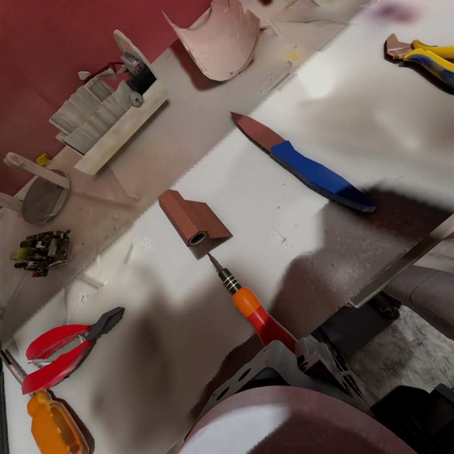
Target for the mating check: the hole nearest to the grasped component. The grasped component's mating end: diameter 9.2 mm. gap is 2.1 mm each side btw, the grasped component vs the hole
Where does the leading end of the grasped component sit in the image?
(205, 250)
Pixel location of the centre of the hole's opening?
(197, 238)
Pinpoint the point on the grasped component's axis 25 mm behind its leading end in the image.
(224, 273)
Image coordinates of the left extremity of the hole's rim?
(191, 243)
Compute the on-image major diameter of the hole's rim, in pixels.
16 px
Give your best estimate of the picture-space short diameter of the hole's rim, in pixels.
7 px
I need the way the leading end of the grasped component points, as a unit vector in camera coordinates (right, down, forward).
[-0.62, -0.70, 0.35]
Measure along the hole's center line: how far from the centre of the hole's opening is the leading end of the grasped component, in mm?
12.9 mm
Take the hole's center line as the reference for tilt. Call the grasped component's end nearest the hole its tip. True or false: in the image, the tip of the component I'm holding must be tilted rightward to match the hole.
True
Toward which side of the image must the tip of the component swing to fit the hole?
Right
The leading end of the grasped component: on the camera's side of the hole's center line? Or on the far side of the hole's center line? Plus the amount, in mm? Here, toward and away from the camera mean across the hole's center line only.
far side, 0.4 mm
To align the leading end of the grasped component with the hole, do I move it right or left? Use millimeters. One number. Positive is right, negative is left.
0.3
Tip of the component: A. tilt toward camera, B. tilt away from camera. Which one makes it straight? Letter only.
B
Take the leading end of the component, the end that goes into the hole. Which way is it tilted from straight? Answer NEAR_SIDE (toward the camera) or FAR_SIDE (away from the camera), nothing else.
NEAR_SIDE
